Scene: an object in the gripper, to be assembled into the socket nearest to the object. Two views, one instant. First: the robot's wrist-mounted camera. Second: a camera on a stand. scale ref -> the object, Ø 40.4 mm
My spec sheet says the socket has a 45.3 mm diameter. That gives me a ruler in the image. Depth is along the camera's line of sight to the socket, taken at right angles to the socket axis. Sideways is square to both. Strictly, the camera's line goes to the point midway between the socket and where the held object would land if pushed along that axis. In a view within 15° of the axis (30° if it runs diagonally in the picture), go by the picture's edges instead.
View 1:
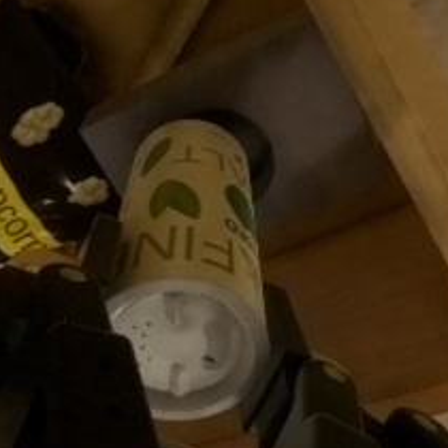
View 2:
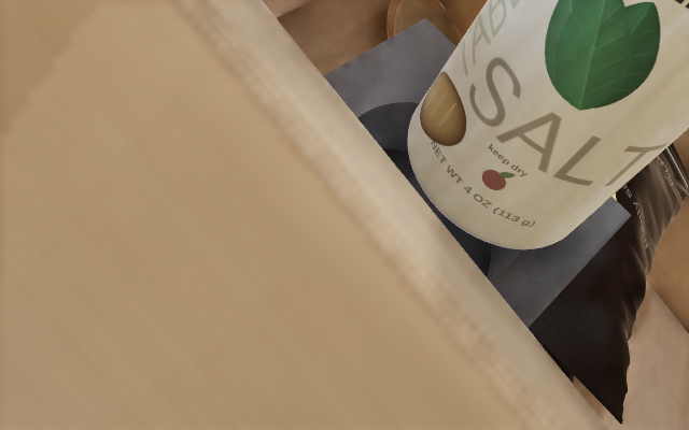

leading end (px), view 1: (191, 170)
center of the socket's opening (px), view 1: (214, 166)
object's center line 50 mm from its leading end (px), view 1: (185, 248)
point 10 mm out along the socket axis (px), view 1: (214, 178)
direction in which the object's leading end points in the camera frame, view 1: [-0.03, -0.44, 0.90]
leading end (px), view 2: (492, 168)
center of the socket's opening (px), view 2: (436, 186)
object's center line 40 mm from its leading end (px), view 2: (609, 34)
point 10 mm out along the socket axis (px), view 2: (456, 160)
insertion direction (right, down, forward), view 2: [-0.32, 0.50, 0.80]
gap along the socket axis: 9 mm
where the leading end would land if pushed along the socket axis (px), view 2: (472, 192)
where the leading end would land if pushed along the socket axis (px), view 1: (192, 160)
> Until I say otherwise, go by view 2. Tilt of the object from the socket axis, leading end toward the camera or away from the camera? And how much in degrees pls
toward, 1°
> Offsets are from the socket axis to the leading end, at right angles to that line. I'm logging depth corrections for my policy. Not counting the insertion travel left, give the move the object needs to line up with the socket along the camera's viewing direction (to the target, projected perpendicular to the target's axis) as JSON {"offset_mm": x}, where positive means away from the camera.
{"offset_mm": -5}
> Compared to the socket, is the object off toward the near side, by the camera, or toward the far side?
Toward the far side, 5 mm.
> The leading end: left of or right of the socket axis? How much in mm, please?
right, 7 mm
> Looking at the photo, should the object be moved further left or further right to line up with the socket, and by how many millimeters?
Further left, 7 mm
